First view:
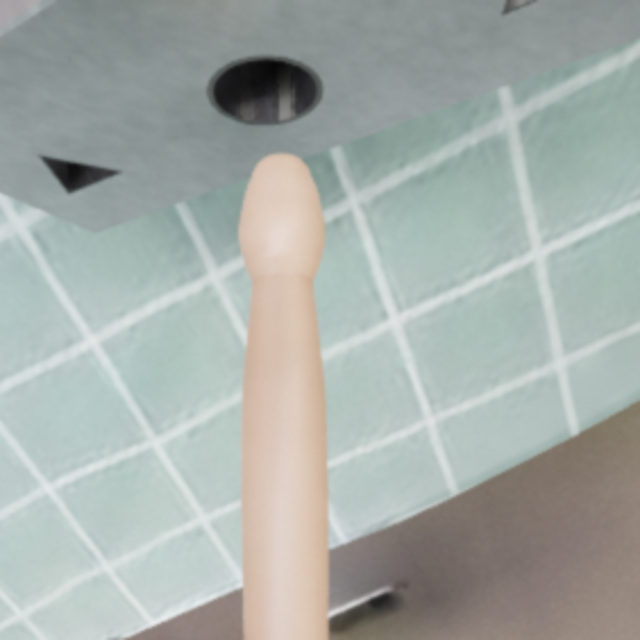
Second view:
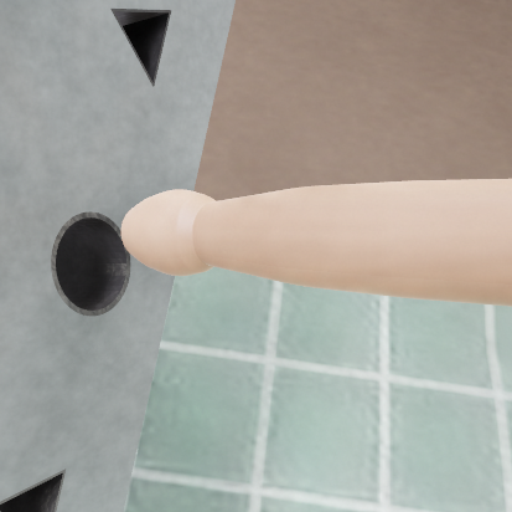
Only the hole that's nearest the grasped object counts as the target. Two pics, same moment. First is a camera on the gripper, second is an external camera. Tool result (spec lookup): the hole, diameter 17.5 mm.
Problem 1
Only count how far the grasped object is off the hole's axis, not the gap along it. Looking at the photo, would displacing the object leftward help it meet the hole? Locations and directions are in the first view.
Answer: Yes
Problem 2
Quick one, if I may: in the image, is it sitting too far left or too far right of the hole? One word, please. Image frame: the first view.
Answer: right
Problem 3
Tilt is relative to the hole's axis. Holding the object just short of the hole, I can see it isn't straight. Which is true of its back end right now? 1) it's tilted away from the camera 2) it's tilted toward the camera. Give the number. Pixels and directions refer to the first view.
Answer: 1
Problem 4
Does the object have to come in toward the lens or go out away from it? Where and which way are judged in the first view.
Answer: out
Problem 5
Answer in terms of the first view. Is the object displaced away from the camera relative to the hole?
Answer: No
